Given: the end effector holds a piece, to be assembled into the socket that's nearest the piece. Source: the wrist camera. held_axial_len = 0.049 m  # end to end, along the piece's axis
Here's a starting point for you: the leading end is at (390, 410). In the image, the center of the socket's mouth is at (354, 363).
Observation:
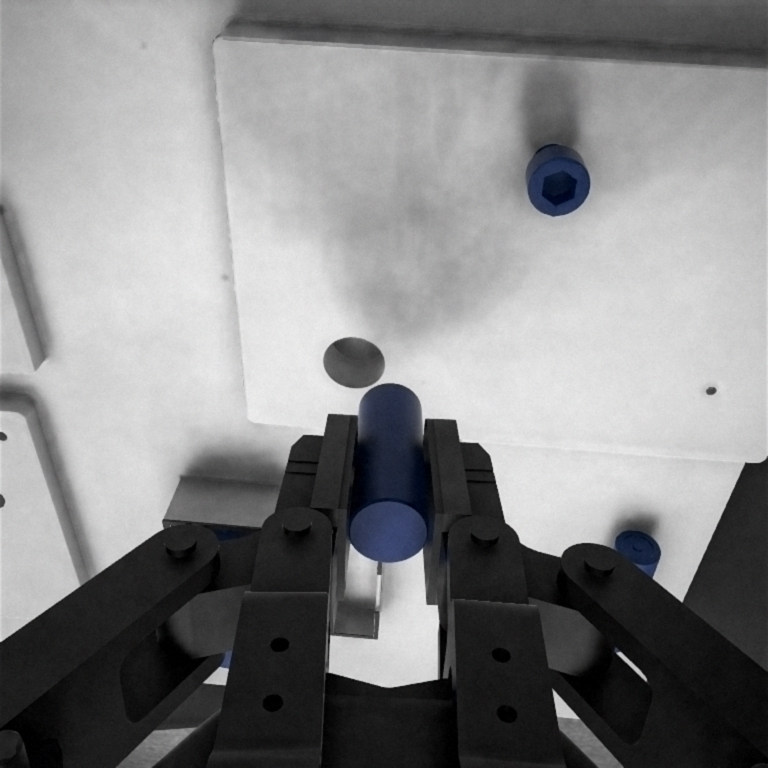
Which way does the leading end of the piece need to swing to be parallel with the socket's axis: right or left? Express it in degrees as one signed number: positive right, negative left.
2
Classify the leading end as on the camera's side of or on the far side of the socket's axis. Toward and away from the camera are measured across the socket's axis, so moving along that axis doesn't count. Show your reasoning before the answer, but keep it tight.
Leading end at (390, 410), socket at (354, 363)
Gap along the axis ≈ 16.4 mm
Pushed straight in, it lands at (394, 372)
Its miss has a component of 3.2 px away from the camera
Scale that way ≈ 2.97 px/mm
Offset = 3.2 / 2.97 = 1.1 mm
So: Far side
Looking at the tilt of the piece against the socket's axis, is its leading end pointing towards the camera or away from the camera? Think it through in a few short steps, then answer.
Leading end at (390, 410)
30 mm back along its center line: (389, 477)
If it were straight, that would be at (380, 493)
The difference has a component of 16.0 px towards the camera
At about 3.24 px/mm, that's 16.0 / 3.24 = 4.9 mm
Its rear end leans asin(4.9 / 30) = 9° that way, so its leading end points away from the camera
So: Away
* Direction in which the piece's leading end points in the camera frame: [0.01, -0.46, 0.89]
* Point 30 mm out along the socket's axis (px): (340, 434)
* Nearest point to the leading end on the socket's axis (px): (346, 400)
